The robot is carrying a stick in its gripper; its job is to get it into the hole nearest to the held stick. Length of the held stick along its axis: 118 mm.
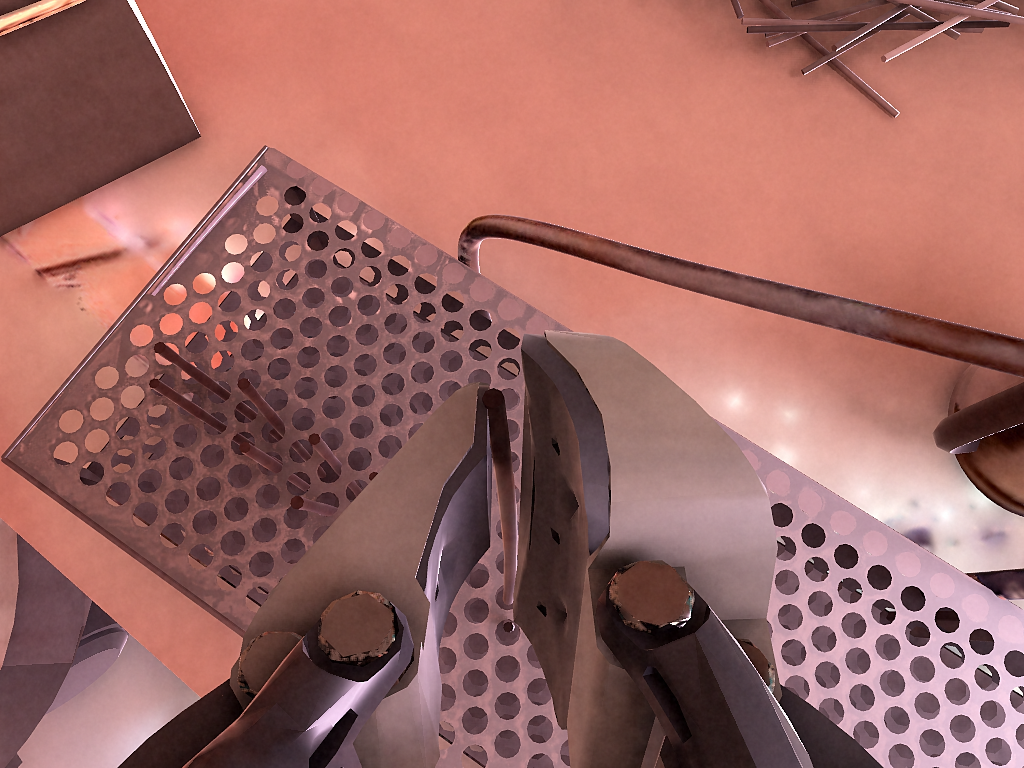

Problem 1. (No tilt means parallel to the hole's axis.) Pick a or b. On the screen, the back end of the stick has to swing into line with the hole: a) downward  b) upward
a

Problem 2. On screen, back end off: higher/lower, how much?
Higher, 12°

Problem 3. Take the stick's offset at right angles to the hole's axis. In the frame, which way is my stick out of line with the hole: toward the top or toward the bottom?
bottom

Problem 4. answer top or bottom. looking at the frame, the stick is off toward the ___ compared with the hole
bottom
